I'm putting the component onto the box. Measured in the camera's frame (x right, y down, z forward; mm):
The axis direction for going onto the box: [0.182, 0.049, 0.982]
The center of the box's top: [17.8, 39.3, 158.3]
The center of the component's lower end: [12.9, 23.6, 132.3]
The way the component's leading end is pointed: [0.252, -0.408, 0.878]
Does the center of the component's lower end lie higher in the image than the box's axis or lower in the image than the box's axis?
Higher

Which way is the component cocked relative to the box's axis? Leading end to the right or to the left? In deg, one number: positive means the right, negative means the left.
5

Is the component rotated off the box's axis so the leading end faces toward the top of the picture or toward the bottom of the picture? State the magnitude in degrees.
27° up
